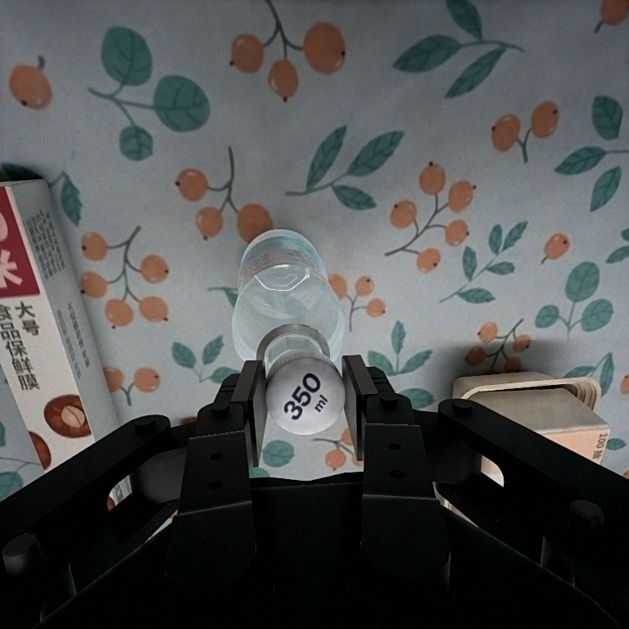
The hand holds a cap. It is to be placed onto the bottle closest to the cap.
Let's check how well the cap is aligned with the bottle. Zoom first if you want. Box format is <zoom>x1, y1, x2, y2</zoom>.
<zoom>230, 320, 360, 450</zoom>
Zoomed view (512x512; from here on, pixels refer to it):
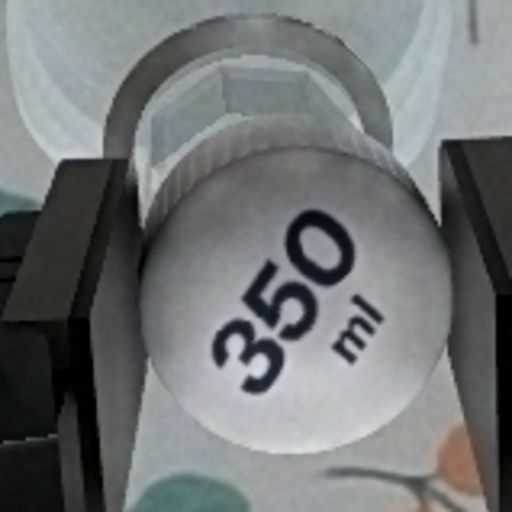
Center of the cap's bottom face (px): (287, 257)
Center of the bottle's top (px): (258, 215)
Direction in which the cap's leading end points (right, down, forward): [-0.10, -0.13, 0.99]
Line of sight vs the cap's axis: 17.7 degrees
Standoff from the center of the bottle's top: 6 mm
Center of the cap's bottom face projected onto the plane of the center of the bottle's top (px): (282, 224)

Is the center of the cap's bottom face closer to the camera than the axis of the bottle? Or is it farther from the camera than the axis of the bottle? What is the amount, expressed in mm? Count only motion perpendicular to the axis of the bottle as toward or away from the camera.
2 mm farther

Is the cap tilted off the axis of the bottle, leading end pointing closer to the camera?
No

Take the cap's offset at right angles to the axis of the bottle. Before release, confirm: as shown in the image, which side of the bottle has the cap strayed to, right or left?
Right

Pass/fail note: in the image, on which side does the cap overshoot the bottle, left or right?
Right
